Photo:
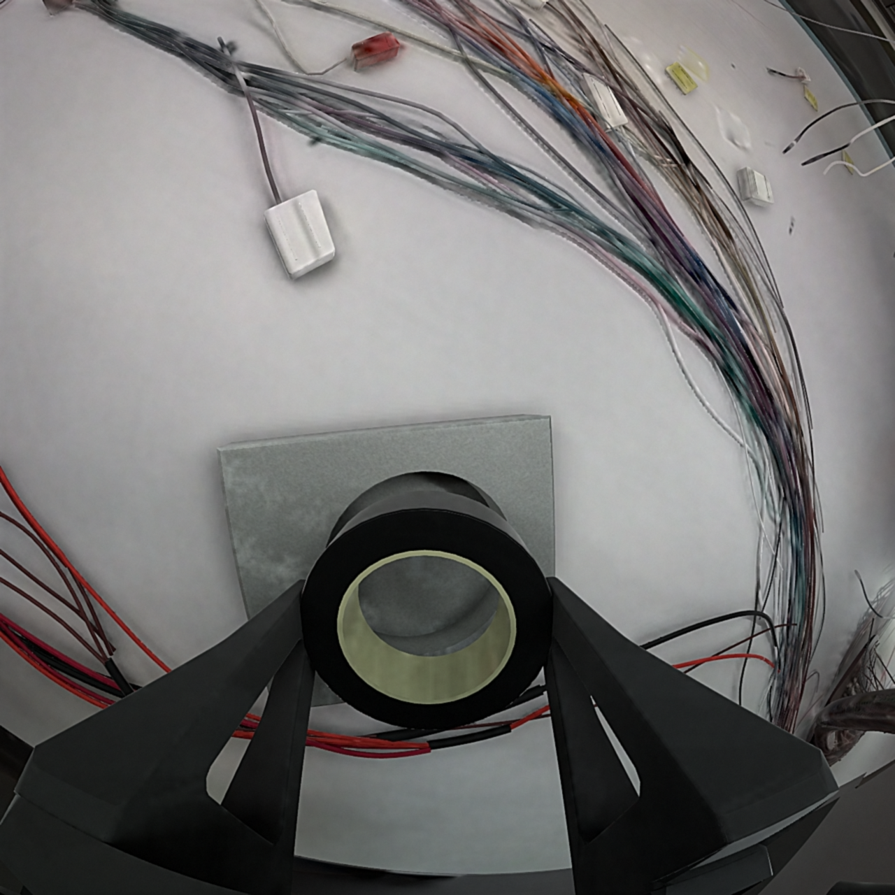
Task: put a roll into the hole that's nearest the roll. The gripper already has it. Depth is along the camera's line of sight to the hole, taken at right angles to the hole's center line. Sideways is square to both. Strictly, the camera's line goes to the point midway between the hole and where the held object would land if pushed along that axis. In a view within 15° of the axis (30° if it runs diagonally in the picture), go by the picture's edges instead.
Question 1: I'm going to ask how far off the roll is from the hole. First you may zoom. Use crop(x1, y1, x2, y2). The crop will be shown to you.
crop(260, 400, 610, 750)
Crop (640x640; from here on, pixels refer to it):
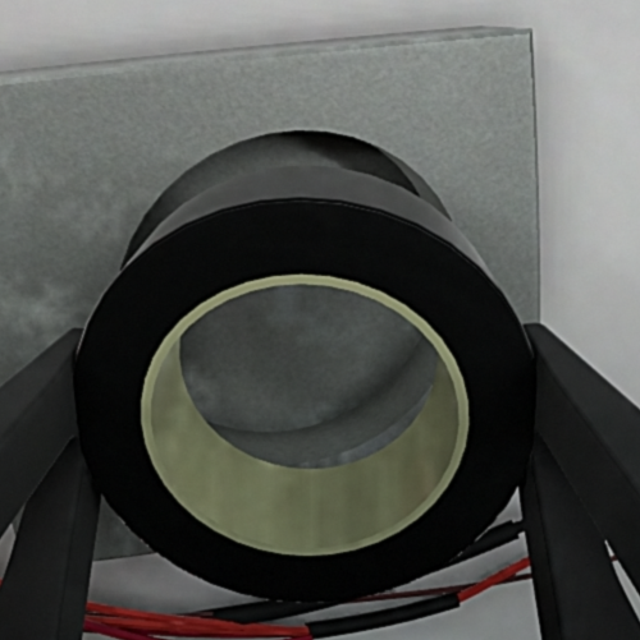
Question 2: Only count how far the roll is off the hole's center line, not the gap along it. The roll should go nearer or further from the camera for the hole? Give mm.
Further, 1.9 mm.
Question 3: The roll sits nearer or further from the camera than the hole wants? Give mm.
Nearer, 1.9 mm.
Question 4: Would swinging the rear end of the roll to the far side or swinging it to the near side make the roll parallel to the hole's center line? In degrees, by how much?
Far side, 8 degrees
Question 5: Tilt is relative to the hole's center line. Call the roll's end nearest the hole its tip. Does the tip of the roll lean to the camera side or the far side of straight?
It leans to the far side, by 8°.
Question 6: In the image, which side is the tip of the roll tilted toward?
Right
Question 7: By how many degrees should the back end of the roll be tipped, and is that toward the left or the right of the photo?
13°, toward the right.
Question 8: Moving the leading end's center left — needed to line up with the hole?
No
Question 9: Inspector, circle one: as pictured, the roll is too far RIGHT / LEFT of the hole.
Left
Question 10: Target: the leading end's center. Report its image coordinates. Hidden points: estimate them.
(308, 359)
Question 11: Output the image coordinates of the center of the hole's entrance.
(298, 309)
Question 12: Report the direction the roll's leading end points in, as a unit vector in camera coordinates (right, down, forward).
[-0.02, -0.08, 1.00]
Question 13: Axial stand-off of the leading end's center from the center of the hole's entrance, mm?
20.7 mm
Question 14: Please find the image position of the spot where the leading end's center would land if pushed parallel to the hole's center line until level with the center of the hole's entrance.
(277, 310)
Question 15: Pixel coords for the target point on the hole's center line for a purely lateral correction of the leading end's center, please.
(332, 357)
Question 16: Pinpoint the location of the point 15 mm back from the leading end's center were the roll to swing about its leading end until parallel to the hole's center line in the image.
(336, 405)
